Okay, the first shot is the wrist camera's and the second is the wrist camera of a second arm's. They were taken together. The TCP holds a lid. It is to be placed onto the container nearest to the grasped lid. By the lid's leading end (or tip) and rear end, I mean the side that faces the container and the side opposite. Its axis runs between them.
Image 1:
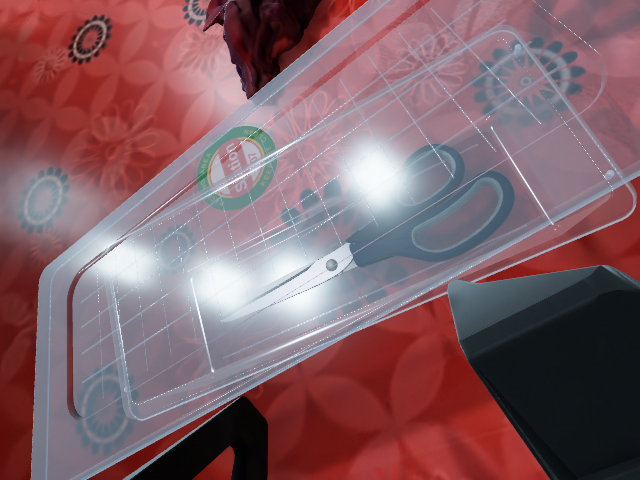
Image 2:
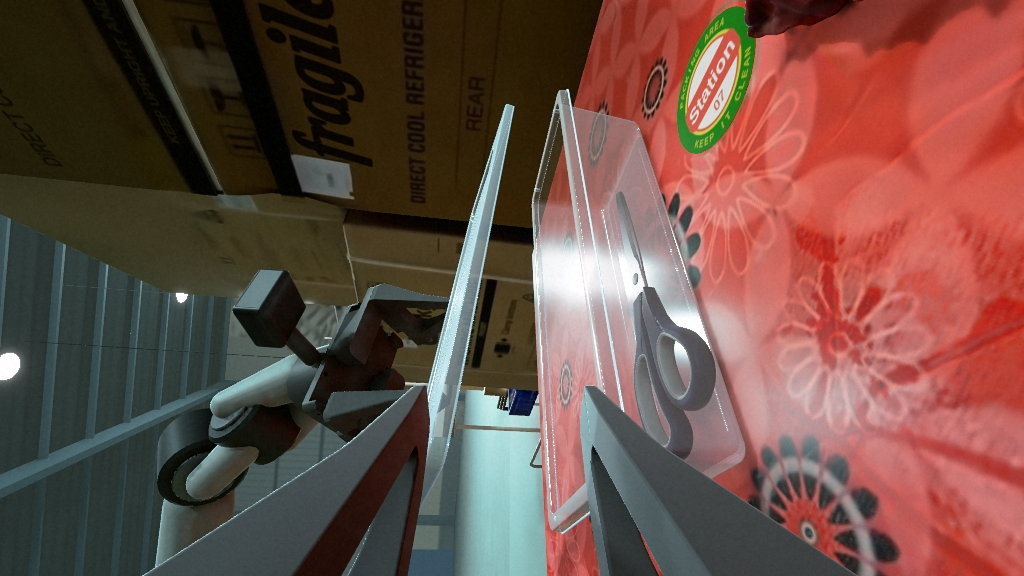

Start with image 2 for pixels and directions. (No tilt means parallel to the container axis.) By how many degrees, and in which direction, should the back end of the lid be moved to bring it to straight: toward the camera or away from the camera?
2°, away from the camera
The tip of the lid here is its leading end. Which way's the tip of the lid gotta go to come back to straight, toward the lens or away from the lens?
Toward
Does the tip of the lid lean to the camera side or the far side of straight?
It leans to the far side, by 2°.
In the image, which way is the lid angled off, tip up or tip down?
Tip down
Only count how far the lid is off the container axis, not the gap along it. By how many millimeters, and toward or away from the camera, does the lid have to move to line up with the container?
9.7 mm toward the camera.
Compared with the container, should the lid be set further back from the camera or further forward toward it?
Further forward
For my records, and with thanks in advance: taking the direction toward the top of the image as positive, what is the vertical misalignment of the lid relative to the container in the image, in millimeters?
-6.6 mm
